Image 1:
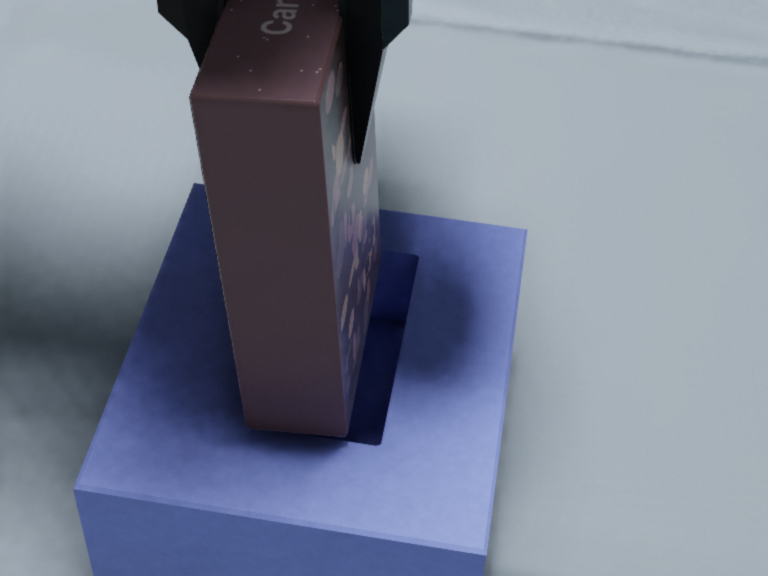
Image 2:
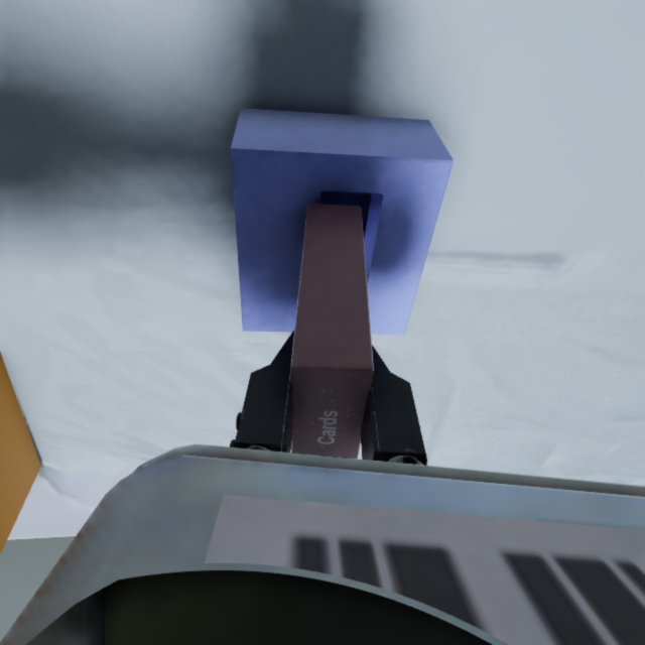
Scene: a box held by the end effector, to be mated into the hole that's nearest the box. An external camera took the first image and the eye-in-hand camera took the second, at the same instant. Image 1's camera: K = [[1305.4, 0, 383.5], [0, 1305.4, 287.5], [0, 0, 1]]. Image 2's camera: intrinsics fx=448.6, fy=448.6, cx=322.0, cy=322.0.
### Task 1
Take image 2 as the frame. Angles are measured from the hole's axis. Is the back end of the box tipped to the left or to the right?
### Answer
left

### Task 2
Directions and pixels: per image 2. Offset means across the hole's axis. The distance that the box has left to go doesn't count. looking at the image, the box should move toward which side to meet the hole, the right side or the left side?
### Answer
the right side

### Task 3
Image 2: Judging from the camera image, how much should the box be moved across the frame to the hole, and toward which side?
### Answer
7 mm toward the right

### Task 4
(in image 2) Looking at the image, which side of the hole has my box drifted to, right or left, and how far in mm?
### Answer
Left, 7 mm

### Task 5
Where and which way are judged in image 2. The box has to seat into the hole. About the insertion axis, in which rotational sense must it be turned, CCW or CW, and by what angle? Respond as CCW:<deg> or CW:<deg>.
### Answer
CW:2

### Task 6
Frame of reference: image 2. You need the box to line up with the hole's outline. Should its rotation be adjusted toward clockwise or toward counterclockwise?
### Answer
It should be adjusted toward clockwise.

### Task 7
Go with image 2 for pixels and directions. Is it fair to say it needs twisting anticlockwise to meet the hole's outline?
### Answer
No

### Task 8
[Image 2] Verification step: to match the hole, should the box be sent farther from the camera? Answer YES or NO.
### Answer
NO

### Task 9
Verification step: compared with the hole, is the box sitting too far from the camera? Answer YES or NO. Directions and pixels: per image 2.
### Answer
YES
